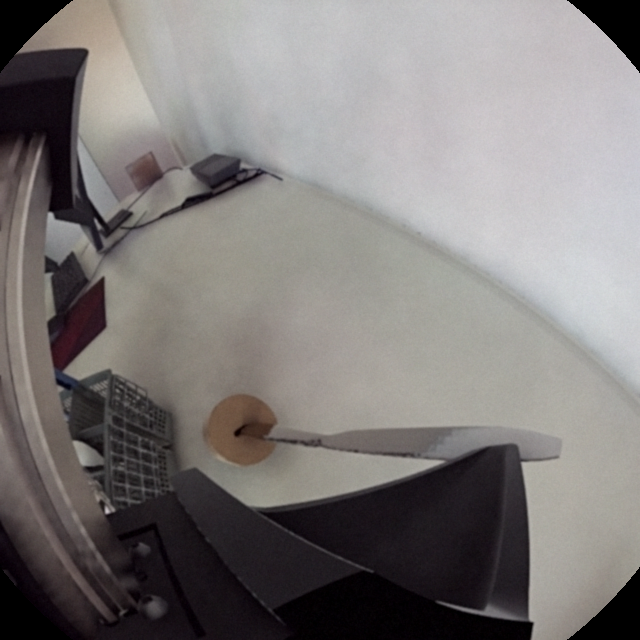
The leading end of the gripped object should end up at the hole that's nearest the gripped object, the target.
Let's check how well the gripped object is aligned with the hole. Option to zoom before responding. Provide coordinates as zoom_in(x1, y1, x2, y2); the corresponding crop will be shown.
zoom_in(200, 380, 300, 480)
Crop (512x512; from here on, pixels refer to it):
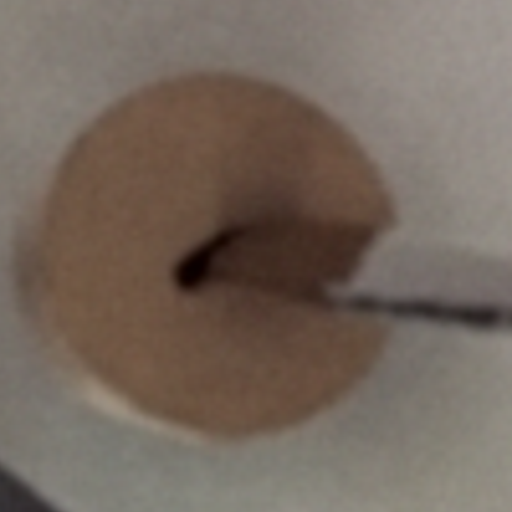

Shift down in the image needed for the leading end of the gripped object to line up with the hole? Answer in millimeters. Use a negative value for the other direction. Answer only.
0.5

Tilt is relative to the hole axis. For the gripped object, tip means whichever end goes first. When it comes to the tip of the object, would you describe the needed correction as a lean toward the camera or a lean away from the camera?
Away

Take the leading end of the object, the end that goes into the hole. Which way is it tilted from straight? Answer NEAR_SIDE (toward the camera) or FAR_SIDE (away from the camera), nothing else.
NEAR_SIDE

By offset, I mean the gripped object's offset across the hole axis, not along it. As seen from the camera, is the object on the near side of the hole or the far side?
far

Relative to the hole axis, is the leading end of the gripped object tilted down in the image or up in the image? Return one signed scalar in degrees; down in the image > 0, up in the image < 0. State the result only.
-9.8

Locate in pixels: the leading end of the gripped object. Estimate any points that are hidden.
(247, 245)

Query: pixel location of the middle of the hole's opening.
(229, 254)

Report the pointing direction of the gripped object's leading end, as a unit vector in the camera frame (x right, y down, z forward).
[-0.57, 0.27, 0.78]

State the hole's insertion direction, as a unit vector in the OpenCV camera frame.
[-0.49, 0.43, 0.76]

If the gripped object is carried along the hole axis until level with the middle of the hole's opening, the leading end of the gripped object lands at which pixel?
(244, 246)

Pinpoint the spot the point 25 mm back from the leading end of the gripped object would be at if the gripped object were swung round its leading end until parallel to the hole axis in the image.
(288, 233)
